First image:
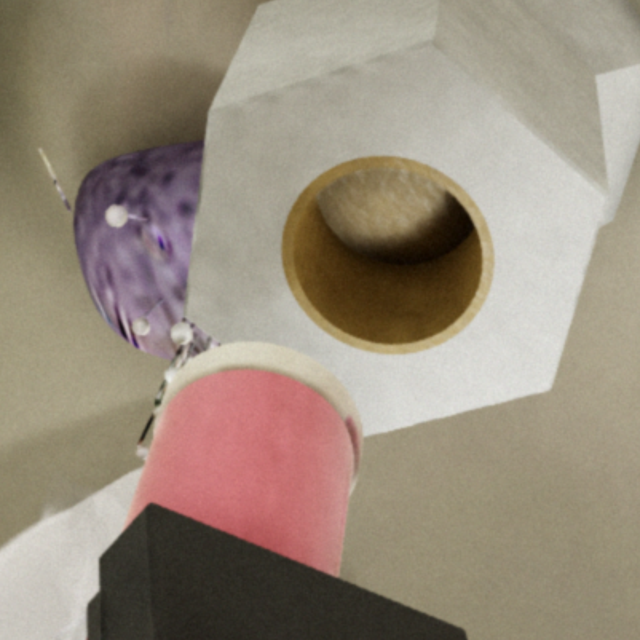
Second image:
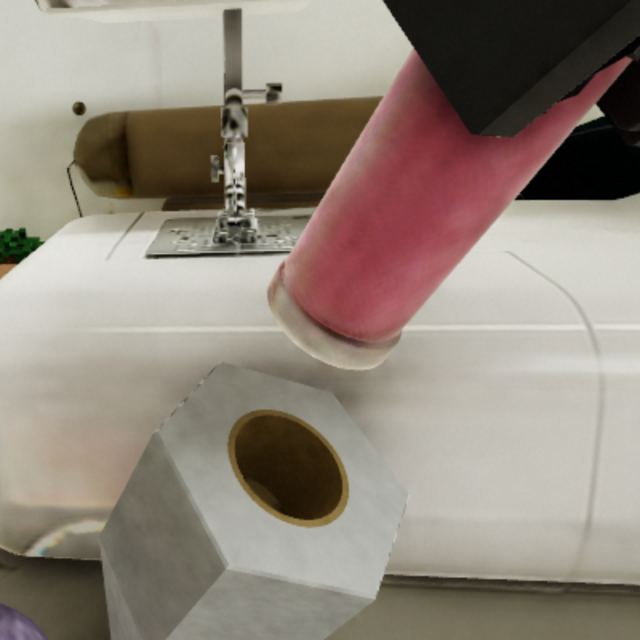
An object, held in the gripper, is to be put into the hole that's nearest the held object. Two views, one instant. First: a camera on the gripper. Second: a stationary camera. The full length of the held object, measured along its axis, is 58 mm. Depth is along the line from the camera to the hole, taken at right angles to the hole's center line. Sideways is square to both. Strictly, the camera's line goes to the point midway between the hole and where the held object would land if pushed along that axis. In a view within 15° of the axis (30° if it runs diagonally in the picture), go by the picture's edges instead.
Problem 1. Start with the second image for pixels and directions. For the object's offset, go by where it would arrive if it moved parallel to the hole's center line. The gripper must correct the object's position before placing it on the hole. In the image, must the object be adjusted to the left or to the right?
To the right

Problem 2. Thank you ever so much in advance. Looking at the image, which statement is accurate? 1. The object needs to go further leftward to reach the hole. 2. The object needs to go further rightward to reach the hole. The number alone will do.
2

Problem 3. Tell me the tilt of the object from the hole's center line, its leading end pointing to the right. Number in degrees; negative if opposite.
-1

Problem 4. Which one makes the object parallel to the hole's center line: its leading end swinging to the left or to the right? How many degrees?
1 deg right

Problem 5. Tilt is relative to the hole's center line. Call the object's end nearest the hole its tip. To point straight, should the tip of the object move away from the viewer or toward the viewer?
toward

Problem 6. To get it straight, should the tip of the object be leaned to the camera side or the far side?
Lean it 2° to the camera side.
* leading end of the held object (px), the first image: [262, 428]
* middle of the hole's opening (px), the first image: [387, 259]
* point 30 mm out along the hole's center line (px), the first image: [365, 390]
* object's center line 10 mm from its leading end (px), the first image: [248, 487]
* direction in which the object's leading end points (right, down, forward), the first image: [0.07, -0.59, 0.80]
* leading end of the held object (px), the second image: [326, 318]
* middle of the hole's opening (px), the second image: [289, 464]
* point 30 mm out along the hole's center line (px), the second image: [374, 358]
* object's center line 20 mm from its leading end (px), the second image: [402, 213]
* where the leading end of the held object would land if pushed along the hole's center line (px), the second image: [238, 447]
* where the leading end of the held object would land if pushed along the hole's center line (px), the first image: [302, 275]

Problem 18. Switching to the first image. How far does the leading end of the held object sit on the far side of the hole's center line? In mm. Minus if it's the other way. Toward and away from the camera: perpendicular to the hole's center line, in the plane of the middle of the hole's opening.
5
